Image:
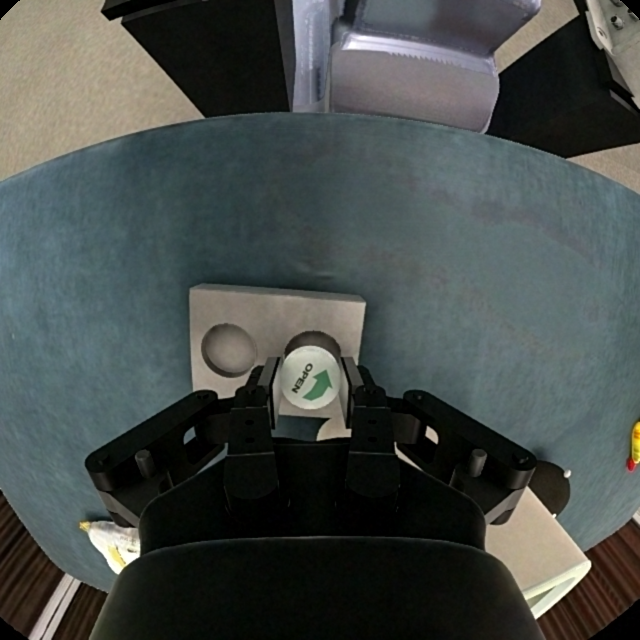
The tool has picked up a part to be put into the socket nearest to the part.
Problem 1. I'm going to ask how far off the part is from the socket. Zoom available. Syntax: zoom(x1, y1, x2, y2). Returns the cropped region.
zoom(250, 300, 360, 410)
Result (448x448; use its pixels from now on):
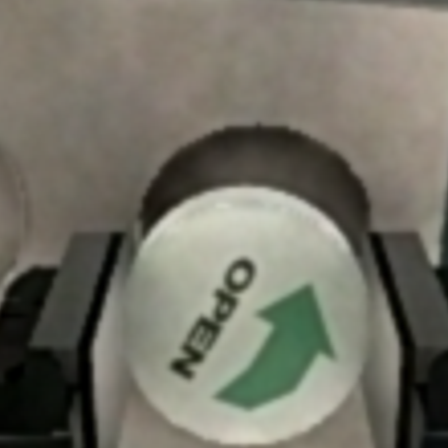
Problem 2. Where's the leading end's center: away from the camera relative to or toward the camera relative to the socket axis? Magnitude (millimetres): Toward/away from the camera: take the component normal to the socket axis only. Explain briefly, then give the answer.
Leading end at [245, 304], socket at [255, 239]
Gap along the axis ≈ 17.1 mm
Pushed straight in, it lands at [244, 256]
Its miss has a component of 16.5 px away from the camera
Scale that way ≈ 6.28 px/mm
Offset = 16.5 / 6.28 = 2.6 mm
=> away, 2.6 mm
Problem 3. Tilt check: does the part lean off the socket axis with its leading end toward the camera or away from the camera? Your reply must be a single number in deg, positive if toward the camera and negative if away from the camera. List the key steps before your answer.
If it were straight, the part would be seen about 24° from end-on
It's seen about 12° from end-on
Its tail end leans 24 - 12 = 12° toward the camera, so its leading end points away from the camera
=> -12
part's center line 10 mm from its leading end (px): [245, 320]
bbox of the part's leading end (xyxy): [127, 186, 363, 416]
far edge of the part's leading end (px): [248, 417]
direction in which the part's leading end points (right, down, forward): [-0.04, -0.03, 1.00]
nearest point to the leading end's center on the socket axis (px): [257, 286]
